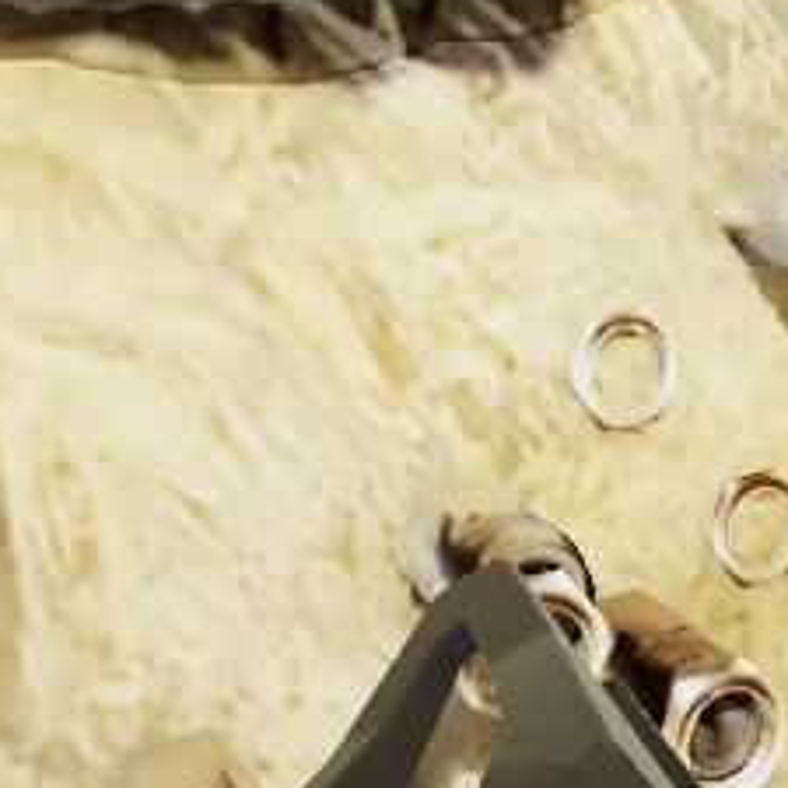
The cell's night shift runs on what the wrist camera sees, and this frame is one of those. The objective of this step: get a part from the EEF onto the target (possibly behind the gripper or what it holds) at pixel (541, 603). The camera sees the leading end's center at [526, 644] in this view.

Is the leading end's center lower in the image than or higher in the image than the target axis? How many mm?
3.3 mm lower
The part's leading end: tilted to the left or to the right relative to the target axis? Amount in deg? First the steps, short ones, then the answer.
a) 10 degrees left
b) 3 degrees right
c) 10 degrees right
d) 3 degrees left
Leading end at [526, 644]
10 mm back along its center line: [540, 681]
If it were straight, that would be at [551, 666]
The difference has a component of 10.1 px to the left
At about 5.91 px/mm, that's 10.1 / 5.91 = 1.7 mm
Its rear end leans asin(1.7 / 10) = 10° that way, so its leading end points to the right
Answer: c
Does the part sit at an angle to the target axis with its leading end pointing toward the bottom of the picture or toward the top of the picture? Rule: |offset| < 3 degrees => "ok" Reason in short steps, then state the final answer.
Leading end at [526, 644]
10 mm back along its center line: [540, 681]
If it were straight, that would be at [551, 666]
The difference has a component of 14.0 px toward the bottom of the picture
At about 6.31 px/mm, that's 14.0 / 6.31 = 2.2 mm
Its rear end leans asin(2.2 / 10) = 13° that way, so its leading end points toward the top of the picture
Answer: Up
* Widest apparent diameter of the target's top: 123 px
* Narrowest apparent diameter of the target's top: 106 px
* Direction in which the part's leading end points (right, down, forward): [-0.19, -0.25, 0.95]
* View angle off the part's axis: 36 degrees
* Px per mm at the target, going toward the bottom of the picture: 5.6
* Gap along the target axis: 9.2 mm
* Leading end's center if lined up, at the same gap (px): [564, 620]
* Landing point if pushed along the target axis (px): [505, 626]
